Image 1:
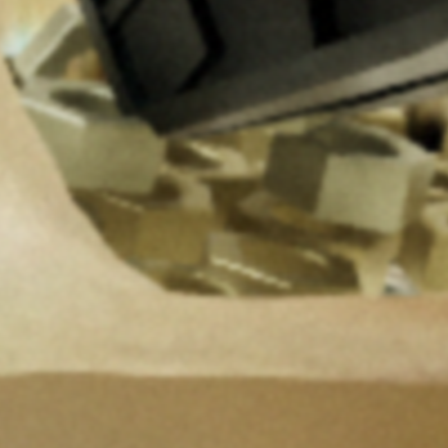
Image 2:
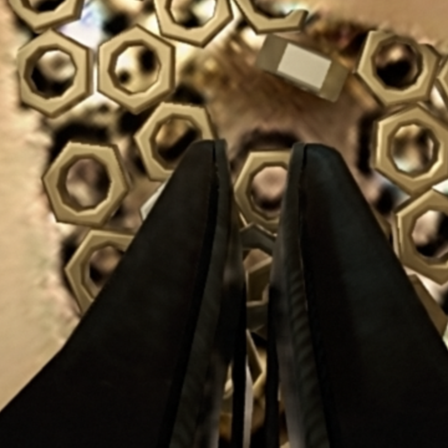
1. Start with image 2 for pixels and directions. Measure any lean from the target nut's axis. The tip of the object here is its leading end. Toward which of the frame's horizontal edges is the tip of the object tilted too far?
Toward the bottom edge
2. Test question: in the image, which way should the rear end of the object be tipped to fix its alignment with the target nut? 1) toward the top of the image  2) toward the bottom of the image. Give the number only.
2
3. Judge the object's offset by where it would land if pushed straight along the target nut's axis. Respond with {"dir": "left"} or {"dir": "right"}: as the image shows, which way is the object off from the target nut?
{"dir": "right"}
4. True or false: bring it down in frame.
True
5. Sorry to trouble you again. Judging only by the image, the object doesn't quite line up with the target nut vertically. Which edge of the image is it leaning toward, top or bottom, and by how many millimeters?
Top, 9 mm
